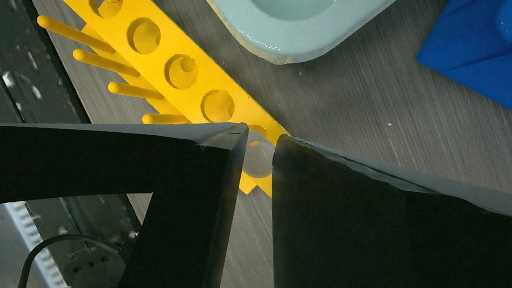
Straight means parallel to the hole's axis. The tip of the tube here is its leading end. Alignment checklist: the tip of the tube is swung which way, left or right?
left

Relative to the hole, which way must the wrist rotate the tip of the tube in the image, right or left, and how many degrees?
Right, 5 degrees

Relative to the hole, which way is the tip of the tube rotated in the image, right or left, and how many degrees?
Left, 5 degrees

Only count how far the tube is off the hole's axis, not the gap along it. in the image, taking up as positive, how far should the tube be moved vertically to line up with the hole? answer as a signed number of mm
-1.9 mm
